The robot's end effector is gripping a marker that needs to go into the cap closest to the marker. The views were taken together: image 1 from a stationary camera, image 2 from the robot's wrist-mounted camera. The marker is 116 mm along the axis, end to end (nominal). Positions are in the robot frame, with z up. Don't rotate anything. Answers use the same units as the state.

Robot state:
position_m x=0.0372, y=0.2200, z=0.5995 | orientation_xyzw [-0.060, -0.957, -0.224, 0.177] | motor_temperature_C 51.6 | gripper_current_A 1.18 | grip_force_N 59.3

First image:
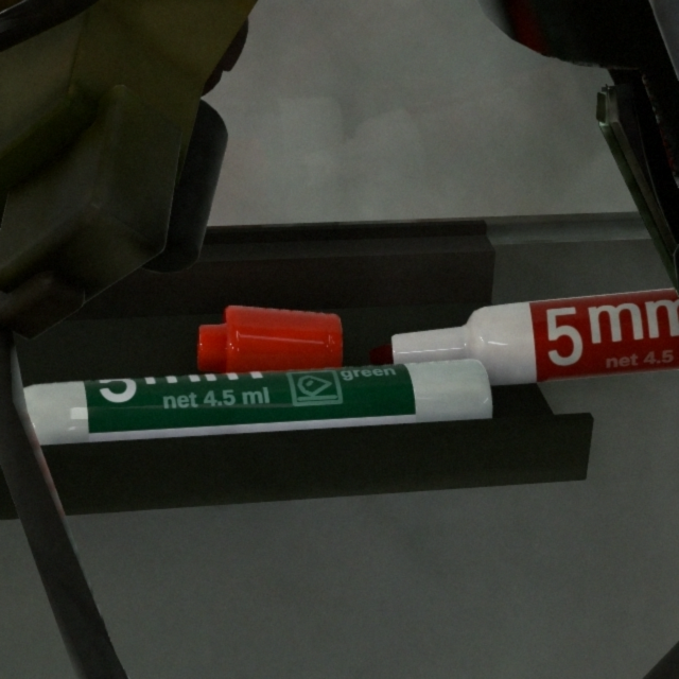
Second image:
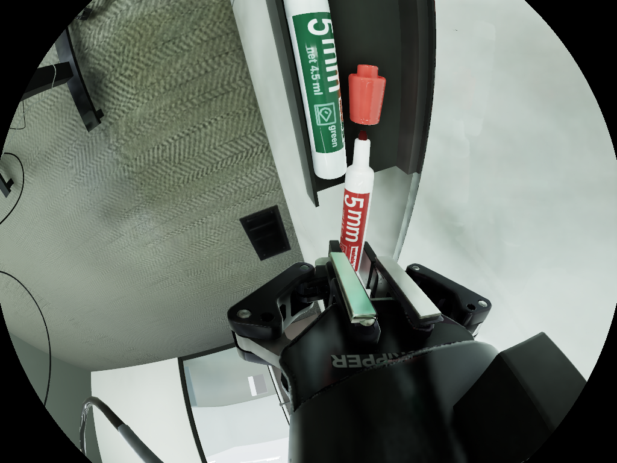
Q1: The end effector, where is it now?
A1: x=0.0372, y=0.2200, z=0.5995
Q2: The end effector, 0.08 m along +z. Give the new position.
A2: x=0.0372, y=0.2200, z=0.6795
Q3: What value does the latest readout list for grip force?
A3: 59.3 N
